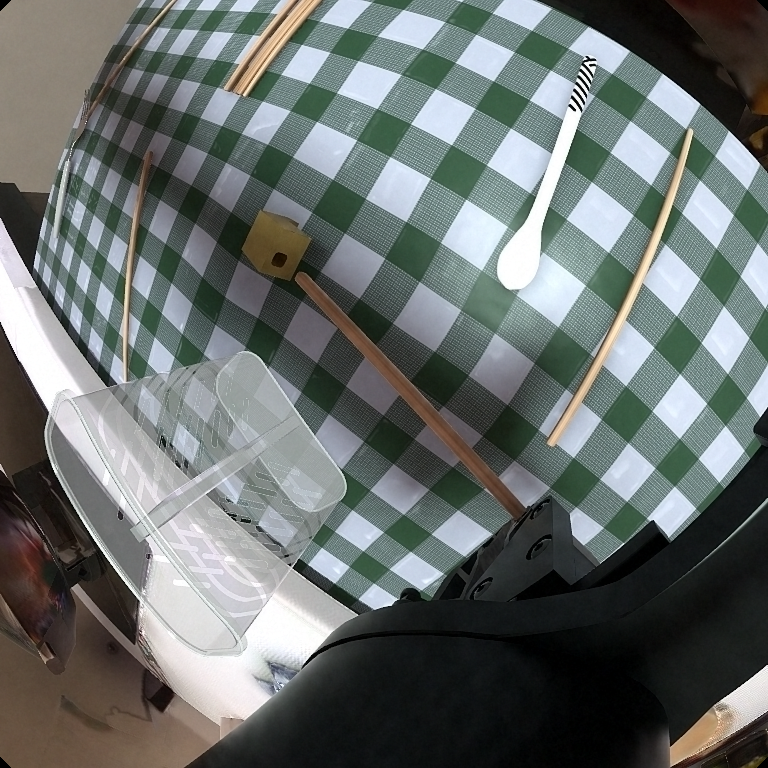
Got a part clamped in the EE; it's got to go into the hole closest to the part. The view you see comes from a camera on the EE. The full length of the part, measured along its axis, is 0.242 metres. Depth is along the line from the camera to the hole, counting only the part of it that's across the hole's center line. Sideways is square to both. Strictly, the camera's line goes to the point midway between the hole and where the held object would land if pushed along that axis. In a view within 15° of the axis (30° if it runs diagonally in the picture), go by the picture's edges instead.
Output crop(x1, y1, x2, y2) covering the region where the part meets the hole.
crop(230, 220, 330, 320)
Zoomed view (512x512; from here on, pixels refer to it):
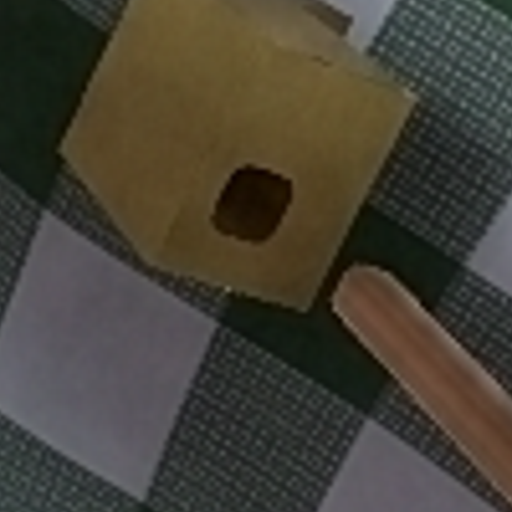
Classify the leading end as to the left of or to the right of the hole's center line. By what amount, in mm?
2.0 mm right
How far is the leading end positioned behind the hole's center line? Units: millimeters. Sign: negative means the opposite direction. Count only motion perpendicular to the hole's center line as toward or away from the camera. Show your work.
Leading end at (355, 285), hole at (252, 205)
Gap along the axis ≈ 20.8 mm
Pushed straight in, it lands at (284, 212)
Its miss has a component of 27.6 px away from the viewer
Scale that way ≈ 7.29 px/mm
Offset = 27.6 / 7.29 = 3.8 mm
=> 3.8
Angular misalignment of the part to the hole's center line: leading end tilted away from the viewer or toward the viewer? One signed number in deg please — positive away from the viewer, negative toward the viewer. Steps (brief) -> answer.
If it were straight, the part would be seen about 35° from end-on
It's seen about 47° from end-on
Its rear end leans 47 - 35 = 12° away from the viewer, so its leading end points toward the viewer
=> -12
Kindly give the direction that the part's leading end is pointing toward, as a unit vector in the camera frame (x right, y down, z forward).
[-0.63, -0.69, 0.36]
